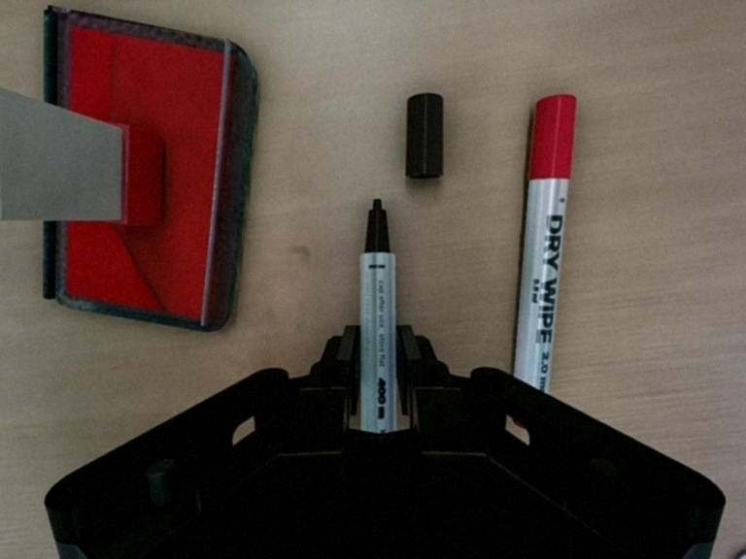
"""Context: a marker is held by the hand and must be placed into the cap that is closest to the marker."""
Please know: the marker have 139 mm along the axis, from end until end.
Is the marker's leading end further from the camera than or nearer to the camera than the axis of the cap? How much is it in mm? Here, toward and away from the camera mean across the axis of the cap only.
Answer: Can't tell exactly from this view: probably between 6.0 mm nearer and 9.0 mm further. I'd look again from closer, or from another side.
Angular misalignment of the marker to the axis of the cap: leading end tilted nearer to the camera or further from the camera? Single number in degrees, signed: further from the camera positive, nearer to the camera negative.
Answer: 13
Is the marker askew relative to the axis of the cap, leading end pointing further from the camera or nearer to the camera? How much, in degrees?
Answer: 13° further
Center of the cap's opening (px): (424, 176)
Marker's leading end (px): (377, 199)
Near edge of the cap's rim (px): (425, 174)
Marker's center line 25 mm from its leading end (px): (377, 254)
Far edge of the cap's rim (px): (423, 178)
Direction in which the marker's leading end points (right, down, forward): [-0.01, -1.00, 0.05]
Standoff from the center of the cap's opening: 9.3 mm
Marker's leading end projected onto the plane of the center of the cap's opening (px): (377, 178)
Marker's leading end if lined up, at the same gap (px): (424, 198)
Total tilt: 13°
